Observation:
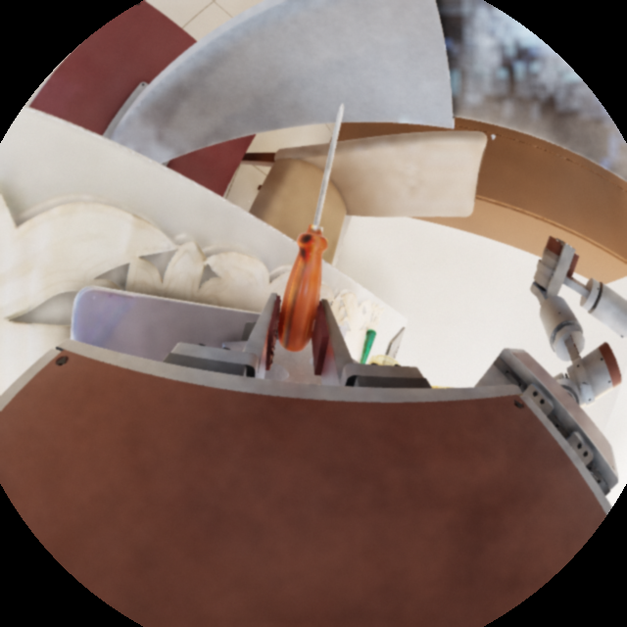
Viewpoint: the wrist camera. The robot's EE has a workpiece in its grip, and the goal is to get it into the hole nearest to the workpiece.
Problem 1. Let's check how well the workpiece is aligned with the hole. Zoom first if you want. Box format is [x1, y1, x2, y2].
[230, 240, 410, 420]
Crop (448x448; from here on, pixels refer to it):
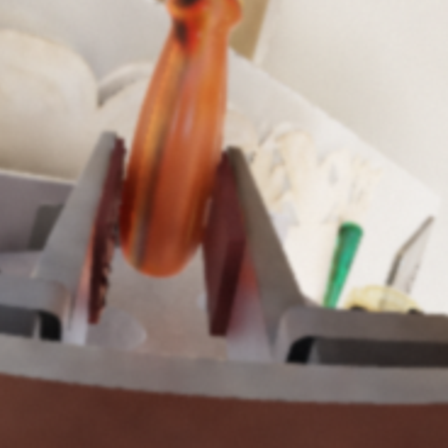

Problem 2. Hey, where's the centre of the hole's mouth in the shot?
(95, 327)

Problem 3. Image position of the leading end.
(153, 271)

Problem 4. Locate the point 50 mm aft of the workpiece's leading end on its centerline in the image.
(194, 56)

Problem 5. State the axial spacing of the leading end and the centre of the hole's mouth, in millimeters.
15 mm

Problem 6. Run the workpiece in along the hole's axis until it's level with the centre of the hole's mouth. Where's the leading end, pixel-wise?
(142, 327)

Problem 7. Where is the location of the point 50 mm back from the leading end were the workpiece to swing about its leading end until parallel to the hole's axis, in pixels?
(195, 57)

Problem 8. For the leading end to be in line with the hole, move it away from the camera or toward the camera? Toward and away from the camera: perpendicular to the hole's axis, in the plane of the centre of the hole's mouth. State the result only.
toward

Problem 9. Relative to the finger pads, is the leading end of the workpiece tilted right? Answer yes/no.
no
